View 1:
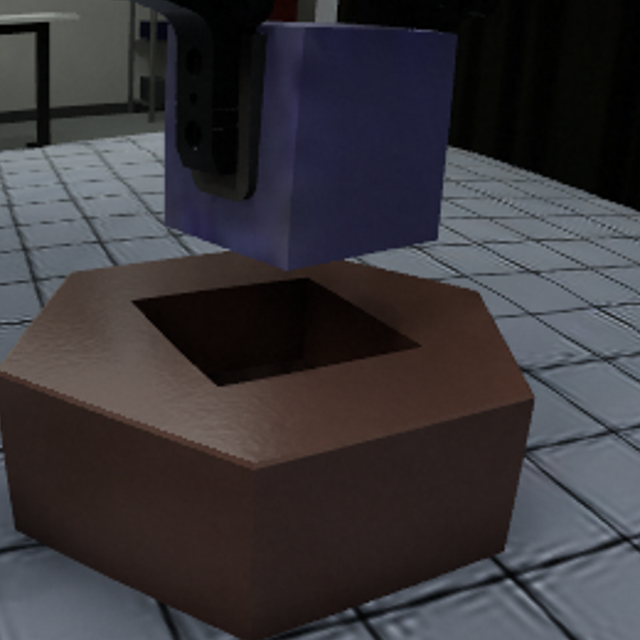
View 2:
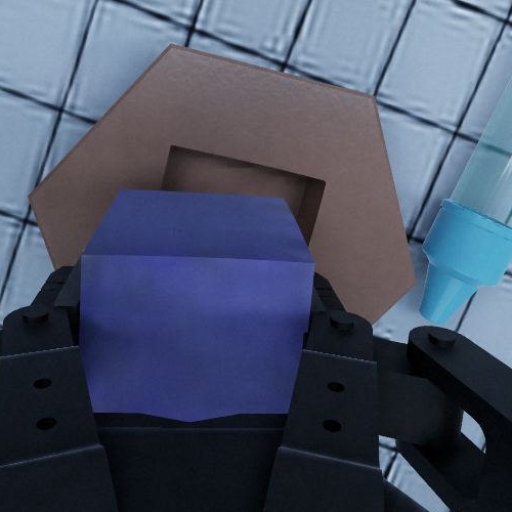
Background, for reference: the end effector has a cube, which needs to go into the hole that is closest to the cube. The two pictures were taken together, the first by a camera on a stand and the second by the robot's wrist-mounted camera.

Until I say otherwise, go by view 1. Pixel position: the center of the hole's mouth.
(268, 322)
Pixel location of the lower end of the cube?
(298, 231)
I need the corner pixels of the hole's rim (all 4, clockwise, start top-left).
(128, 301), (305, 275), (424, 347), (217, 388)
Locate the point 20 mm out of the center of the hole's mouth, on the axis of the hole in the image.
(271, 246)
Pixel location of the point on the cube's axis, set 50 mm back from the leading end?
(304, 33)
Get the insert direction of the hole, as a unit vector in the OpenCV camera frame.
[-0.06, 0.88, 0.46]
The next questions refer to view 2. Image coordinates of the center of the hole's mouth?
(229, 242)
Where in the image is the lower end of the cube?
(197, 273)
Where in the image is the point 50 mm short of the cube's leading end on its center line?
(199, 368)
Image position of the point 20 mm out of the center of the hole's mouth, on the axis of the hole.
(233, 263)
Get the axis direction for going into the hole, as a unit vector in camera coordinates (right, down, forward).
[-0.06, -0.19, 0.98]
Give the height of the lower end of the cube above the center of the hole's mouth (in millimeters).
21.4 mm
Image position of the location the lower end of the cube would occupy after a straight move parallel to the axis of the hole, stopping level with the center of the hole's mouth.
(197, 249)
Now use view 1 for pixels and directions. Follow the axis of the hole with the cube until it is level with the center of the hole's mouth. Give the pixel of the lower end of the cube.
(294, 309)
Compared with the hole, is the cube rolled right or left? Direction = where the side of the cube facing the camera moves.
right
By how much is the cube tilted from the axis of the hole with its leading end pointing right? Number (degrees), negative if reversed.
+1
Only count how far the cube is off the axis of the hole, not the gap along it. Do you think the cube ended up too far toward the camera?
No
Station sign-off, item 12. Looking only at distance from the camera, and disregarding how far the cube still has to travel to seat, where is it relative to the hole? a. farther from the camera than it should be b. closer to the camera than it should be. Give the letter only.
a
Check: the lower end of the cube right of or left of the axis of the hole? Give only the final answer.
right
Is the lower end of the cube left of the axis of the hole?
no
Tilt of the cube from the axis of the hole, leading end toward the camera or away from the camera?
toward
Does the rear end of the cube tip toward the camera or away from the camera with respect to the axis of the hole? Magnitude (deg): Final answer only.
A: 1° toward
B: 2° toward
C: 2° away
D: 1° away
C
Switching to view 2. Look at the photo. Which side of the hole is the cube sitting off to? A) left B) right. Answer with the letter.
A
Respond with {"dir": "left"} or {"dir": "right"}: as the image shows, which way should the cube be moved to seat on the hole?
{"dir": "right"}
